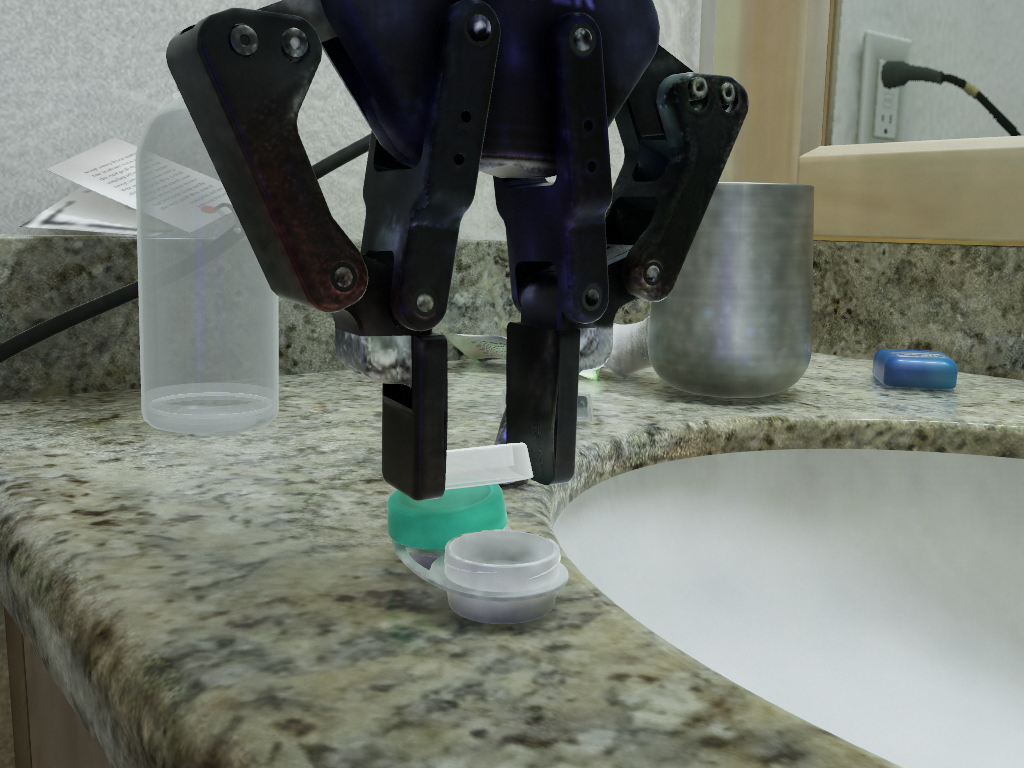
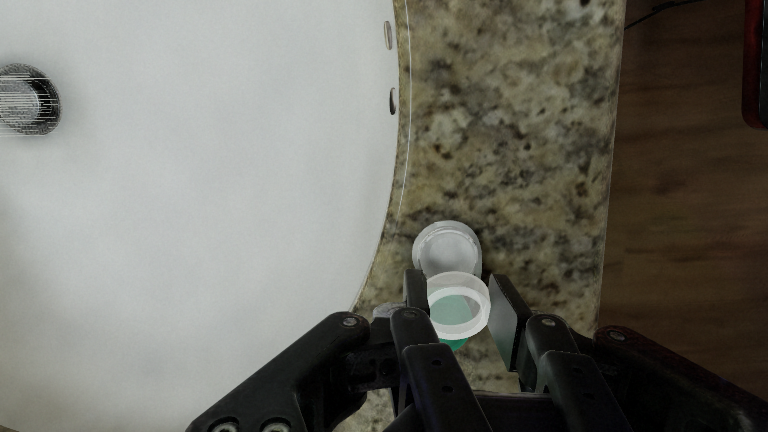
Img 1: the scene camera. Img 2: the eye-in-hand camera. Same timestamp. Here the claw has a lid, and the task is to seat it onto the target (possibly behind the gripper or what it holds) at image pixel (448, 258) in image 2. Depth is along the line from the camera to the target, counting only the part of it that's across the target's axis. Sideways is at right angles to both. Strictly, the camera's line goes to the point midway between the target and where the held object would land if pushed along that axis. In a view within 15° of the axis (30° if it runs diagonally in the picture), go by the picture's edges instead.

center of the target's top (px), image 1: (502, 546)
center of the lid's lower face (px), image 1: (468, 484)
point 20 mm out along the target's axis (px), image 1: (503, 463)
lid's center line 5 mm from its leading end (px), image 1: (466, 464)
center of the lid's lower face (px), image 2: (452, 300)
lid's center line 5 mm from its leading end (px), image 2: (453, 308)
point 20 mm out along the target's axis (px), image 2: (455, 277)
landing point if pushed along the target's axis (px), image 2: (448, 287)
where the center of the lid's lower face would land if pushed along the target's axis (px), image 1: (468, 530)
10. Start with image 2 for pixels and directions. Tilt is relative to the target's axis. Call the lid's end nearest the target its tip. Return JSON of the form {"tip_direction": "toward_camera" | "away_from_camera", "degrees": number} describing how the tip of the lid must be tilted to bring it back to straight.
{"tip_direction": "away_from_camera", "degrees": 13}
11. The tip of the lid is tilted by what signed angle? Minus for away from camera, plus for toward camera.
+13°
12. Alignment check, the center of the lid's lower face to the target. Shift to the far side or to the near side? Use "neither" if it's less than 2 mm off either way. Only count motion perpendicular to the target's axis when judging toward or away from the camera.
near side
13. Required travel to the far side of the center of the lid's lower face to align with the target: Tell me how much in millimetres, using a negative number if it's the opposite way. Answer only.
-13.7
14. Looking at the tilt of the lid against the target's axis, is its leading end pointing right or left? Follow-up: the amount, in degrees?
6 degrees right
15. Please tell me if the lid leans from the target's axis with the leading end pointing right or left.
right
